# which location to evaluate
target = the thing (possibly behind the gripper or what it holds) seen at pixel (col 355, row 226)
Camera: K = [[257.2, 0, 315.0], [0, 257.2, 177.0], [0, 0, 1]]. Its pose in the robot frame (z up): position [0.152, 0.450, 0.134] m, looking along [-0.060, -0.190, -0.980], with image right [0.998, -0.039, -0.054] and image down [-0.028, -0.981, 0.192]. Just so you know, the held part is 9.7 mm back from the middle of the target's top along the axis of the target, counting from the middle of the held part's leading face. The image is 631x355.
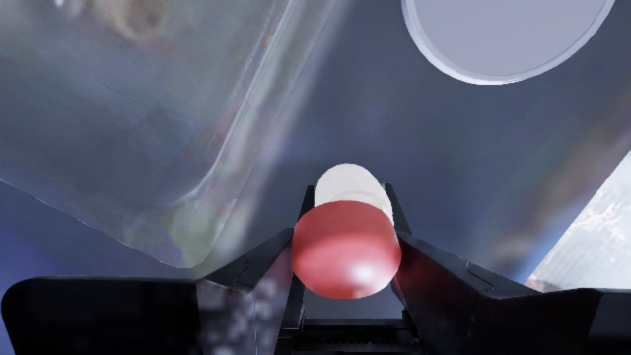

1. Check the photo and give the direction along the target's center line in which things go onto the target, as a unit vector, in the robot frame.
[0.00, 0.00, -1.00]

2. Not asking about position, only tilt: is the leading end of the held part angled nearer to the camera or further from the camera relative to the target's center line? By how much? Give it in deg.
Nearer, 25°

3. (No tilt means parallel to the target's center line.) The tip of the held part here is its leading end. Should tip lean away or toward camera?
away

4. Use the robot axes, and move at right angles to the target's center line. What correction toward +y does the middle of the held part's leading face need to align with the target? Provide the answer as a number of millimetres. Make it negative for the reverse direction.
+1

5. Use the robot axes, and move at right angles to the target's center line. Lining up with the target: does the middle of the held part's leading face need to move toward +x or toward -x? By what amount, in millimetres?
+x, 6 mm

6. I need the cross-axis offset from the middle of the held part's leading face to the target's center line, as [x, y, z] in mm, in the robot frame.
[6.2, 1.1, 0.0]
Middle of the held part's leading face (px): [343, 238]
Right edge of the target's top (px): [393, 220]
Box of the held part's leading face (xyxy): [292, 200, 394, 268]
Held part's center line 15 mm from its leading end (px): [346, 269]
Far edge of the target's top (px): [362, 260]
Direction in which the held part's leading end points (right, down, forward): [0.01, -0.59, 0.80]
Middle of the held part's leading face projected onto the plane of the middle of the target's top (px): [342, 229]
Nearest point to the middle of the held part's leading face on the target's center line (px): [358, 235]
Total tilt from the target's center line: 26°
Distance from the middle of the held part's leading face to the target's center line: 6 mm
